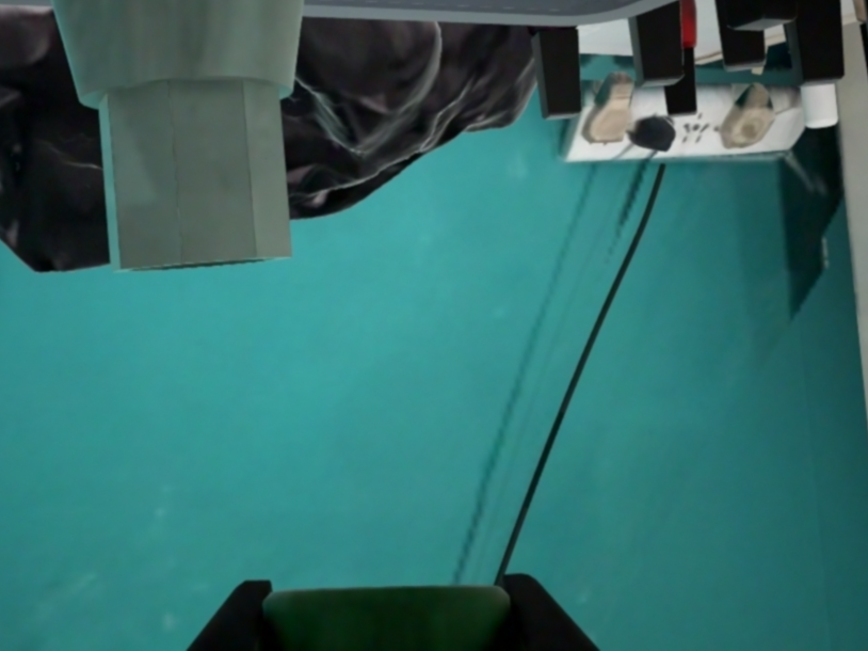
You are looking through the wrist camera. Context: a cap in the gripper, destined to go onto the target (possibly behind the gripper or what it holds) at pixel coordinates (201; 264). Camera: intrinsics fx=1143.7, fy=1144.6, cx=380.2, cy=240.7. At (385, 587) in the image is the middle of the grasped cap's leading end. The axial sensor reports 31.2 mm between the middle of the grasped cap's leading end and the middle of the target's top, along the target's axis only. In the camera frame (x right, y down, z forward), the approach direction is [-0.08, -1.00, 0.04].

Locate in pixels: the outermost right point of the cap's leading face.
(508, 584)
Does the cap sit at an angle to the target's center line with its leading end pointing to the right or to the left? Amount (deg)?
4.7° right
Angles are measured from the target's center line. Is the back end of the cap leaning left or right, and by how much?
Left, 4.7°
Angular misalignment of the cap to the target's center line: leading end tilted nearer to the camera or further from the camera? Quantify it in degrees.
14.8° further
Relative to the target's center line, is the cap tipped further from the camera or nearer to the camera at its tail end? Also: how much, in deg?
14.8° nearer
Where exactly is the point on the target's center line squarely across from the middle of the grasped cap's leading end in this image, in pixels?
(226, 582)
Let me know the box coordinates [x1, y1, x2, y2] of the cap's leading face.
[261, 584, 509, 590]
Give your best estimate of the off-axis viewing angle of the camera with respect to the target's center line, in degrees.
88.1
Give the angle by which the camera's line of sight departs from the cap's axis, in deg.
89.4
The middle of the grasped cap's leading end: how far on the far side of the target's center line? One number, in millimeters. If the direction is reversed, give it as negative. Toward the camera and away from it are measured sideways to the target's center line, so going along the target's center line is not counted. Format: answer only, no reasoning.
-8.4
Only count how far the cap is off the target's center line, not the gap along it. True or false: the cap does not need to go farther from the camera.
False
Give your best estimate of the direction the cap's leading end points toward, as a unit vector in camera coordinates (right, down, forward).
[-0.02, -0.95, 0.30]
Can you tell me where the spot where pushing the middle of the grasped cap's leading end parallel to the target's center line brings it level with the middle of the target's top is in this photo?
(357, 249)
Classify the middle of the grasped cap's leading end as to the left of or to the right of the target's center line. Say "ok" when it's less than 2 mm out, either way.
right
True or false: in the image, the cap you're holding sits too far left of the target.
False
